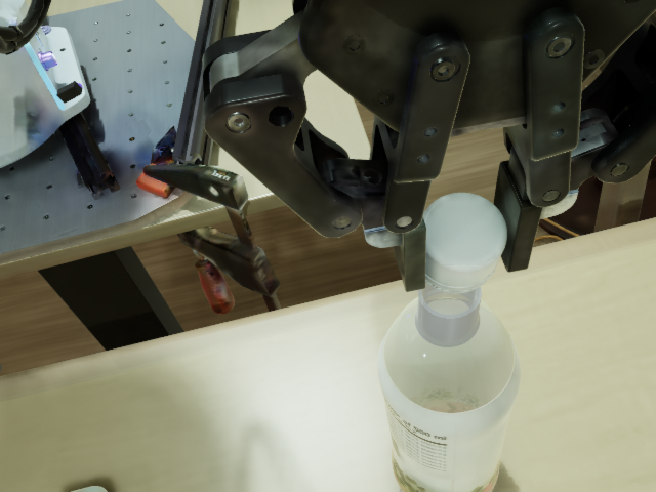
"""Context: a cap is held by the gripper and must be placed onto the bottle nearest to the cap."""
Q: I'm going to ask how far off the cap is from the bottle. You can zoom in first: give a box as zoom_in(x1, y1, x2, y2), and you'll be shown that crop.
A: zoom_in(340, 170, 560, 390)
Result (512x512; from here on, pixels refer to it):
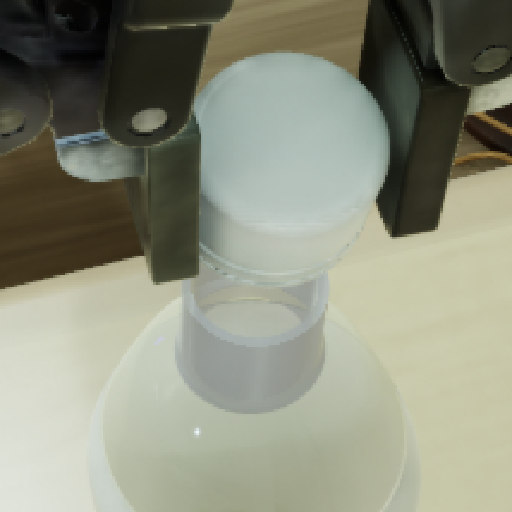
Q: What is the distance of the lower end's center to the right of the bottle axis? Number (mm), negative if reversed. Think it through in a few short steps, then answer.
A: Lower end at [266, 196], bottle at [255, 283]
Gap along the axis ≈ 22.2 mm
Pushed straight on, it lands at [263, 274]
Its miss has a component of 7.8 px to the right
Scale that way ≈ 5.97 px/mm
Offset = 7.8 / 5.97 = 1.3 mm
=> 1.3
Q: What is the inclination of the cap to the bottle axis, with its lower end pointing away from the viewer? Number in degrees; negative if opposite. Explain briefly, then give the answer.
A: Lower end at [266, 196]
20 mm back along its center line: [280, 144]
If it were straight, that would be at [269, 114]
The difference has a component of 26.6 px toward the viewer
At about 5.21 px/mm, that's 26.6 / 5.21 = 5.1 mm
Its upper end leans asin(5.1 / 20) = 15° that way, so its lower end points away from the viewer
=> 15
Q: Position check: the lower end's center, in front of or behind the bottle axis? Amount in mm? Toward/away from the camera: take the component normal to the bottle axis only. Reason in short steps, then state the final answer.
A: Lower end at [266, 196], bottle at [255, 283]
Gap along the axis ≈ 22.2 mm
Pushed straight on, it lands at [263, 274]
Its miss has a component of 8.9 px away from the viewer
Scale that way ≈ 4.85 px/mm
Offset = 8.9 / 4.85 = 1.8 mm
=> 1.8 mm behind
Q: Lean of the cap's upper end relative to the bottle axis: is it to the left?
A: no
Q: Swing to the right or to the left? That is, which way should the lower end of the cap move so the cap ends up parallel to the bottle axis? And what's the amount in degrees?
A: 5° right
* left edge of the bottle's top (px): [181, 279]
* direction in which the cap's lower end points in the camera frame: [0.09, 0.39, 0.92]
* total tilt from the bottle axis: 16°
